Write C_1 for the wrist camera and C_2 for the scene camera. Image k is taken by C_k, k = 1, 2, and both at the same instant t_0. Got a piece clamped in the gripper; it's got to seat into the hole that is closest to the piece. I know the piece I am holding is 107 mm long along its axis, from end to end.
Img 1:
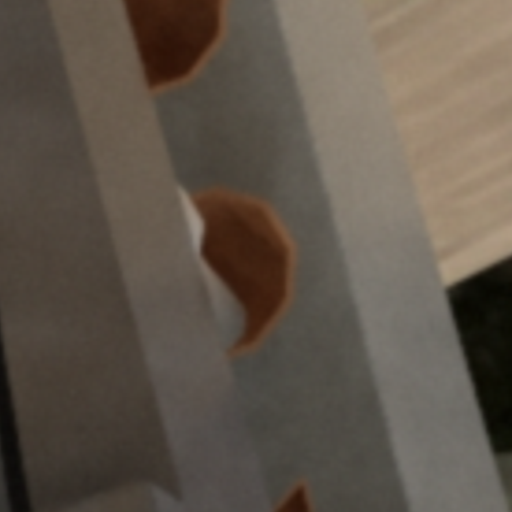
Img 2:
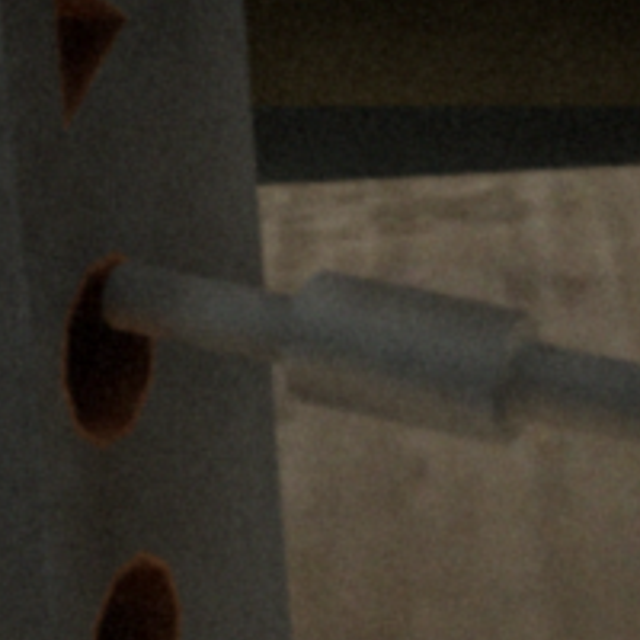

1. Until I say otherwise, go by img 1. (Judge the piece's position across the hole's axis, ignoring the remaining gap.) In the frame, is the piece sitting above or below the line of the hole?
Below
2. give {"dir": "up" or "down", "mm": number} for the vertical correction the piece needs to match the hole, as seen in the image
{"dir": "up", "mm": 4.1}
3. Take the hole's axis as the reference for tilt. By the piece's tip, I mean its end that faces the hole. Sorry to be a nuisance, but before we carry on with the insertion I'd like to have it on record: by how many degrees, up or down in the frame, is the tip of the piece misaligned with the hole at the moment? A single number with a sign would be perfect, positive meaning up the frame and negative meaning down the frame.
-7.0°
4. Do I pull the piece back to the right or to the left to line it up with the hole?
left
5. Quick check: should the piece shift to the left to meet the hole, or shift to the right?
It should shift to the left.
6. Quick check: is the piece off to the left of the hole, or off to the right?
It's off to the right.
